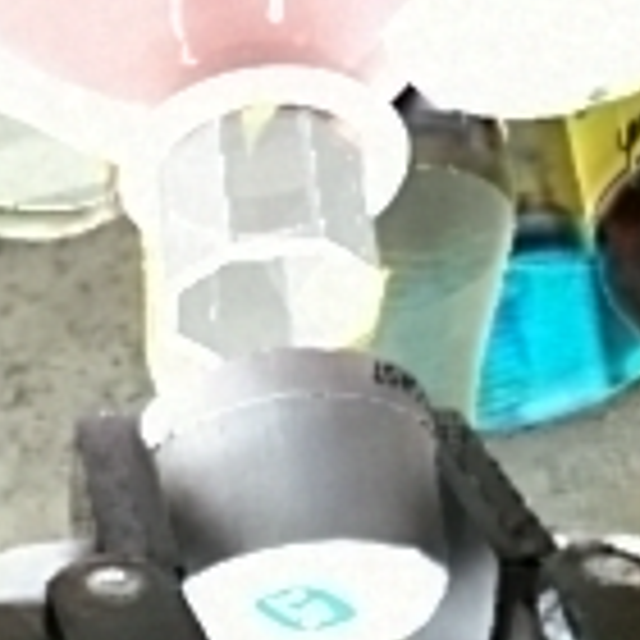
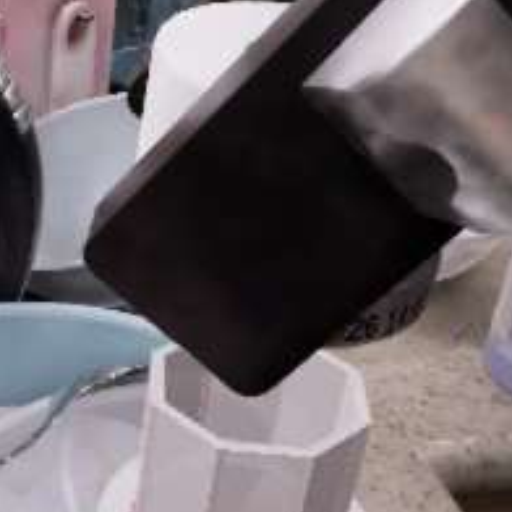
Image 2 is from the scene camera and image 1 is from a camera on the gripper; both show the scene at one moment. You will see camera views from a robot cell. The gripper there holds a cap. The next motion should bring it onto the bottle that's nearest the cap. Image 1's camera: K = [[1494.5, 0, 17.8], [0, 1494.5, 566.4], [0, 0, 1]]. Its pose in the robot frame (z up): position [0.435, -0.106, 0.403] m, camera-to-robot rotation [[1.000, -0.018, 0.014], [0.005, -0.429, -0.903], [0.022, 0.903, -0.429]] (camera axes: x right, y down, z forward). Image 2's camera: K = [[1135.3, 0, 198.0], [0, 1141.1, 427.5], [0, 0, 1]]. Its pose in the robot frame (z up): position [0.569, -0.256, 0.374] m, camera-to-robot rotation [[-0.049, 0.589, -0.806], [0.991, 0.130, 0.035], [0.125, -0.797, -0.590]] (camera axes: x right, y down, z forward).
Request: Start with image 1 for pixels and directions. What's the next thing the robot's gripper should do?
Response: It's lined up and straight, so guide it straight on.
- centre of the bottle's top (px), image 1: x=267, y=308
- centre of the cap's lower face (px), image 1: x=281, y=425
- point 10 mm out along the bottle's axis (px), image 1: x=275, y=384
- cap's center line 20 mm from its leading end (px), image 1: x=303, y=592
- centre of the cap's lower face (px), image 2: x=278, y=265
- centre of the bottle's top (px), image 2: x=259, y=385
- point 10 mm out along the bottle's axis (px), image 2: x=274, y=307
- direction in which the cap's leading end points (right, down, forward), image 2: [-0.13, 0.79, 0.60]
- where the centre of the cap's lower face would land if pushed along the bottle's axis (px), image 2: x=255, y=386
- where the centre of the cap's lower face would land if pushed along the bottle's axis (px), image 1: x=268, y=310
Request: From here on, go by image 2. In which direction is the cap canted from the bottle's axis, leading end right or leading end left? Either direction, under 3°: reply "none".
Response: none
